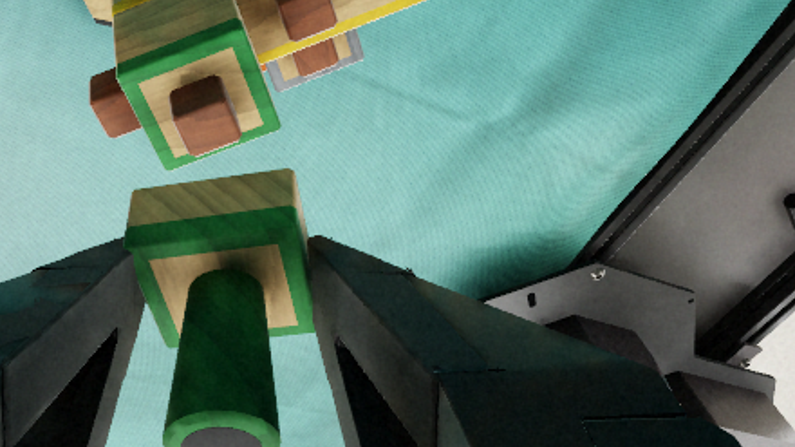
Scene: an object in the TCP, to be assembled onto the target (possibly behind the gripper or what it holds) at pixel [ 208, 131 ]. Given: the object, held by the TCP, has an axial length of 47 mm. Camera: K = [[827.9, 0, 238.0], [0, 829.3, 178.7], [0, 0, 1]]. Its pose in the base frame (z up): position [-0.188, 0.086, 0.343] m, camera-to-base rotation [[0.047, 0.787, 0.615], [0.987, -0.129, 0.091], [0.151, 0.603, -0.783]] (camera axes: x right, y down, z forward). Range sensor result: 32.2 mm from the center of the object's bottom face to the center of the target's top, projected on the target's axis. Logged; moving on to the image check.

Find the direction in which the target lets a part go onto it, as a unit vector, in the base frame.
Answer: [0.00, 0.00, -1.00]

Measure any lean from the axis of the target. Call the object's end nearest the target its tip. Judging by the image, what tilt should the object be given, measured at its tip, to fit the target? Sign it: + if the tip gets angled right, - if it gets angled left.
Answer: -10°

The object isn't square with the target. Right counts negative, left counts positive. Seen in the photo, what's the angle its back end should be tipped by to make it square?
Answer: -10°

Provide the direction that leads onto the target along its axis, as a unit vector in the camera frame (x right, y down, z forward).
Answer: [-0.15, -0.60, 0.78]

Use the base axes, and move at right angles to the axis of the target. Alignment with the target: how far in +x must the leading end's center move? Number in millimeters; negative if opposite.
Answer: -3

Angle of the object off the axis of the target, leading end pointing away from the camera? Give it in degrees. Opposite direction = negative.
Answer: -4

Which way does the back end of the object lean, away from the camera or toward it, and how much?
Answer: Away from the camera, 4 degrees.

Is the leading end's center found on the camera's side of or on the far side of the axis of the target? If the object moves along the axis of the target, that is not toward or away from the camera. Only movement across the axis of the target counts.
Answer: Far side

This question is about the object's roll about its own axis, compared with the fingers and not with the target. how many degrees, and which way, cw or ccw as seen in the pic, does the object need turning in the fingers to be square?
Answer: 12° cw

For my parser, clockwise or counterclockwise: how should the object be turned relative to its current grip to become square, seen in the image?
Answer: clockwise

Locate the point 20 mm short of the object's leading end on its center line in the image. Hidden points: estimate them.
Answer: (225, 311)

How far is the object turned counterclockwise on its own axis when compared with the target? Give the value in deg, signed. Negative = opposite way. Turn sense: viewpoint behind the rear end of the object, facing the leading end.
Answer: -8

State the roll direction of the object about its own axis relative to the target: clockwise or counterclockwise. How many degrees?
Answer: 8 degrees clockwise

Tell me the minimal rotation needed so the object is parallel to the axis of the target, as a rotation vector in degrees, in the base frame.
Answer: [-10, -5, 0]

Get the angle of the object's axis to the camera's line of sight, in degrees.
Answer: 47

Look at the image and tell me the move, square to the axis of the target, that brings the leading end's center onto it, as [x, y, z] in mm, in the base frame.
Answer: [-2.6, 0.2, 0.0]

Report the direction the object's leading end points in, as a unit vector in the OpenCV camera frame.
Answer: [0.01, -0.68, 0.73]

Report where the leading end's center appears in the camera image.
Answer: (227, 232)

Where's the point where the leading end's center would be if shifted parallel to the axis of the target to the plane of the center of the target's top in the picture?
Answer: (208, 140)
